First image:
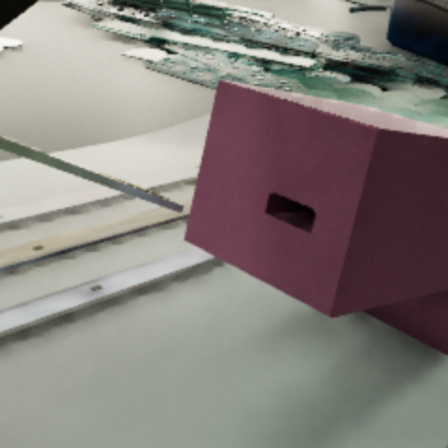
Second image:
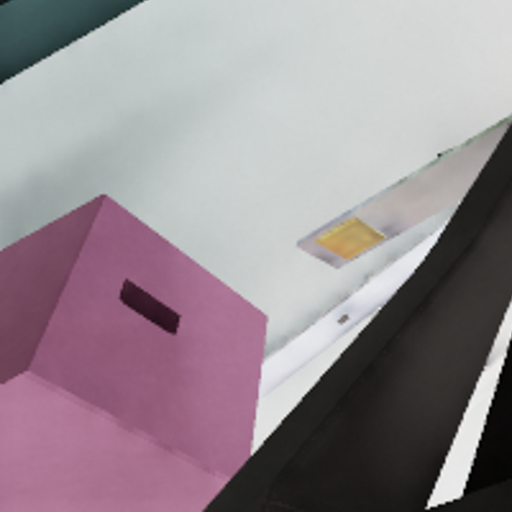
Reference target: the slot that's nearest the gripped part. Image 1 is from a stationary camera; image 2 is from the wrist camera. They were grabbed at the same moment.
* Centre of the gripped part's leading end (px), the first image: [161, 201]
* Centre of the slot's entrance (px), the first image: [290, 211]
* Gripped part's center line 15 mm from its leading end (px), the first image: [106, 180]
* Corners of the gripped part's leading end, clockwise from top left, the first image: [143, 189], [184, 206], [181, 213], [140, 196]
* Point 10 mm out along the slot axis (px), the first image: [254, 212]
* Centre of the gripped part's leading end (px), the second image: [317, 254]
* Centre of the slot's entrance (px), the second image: [150, 308]
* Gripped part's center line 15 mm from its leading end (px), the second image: [380, 218]
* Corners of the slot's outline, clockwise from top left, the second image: [125, 277], [180, 315], [175, 337], [117, 299]
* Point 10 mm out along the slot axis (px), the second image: [207, 275]
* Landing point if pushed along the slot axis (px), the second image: [187, 331]
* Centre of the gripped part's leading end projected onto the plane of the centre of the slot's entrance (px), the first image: [259, 199]
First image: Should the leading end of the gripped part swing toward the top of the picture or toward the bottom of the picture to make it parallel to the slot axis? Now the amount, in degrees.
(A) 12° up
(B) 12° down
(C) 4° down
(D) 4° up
A
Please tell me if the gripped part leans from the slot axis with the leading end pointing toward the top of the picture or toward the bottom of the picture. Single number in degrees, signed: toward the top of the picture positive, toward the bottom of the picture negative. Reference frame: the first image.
-12
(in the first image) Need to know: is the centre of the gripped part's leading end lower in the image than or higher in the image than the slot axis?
Higher
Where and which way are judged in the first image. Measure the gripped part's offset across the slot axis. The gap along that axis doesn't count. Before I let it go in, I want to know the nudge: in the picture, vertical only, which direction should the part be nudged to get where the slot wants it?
Down
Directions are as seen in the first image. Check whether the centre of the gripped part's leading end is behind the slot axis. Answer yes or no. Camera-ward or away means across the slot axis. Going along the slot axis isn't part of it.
Yes
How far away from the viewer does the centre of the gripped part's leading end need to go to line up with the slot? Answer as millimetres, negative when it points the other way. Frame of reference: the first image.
-7.7
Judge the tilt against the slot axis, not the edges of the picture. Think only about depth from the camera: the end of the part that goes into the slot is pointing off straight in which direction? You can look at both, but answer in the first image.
Away from the camera
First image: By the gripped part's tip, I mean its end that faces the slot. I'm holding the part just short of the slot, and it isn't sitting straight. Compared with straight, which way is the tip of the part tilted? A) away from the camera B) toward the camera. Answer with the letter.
A
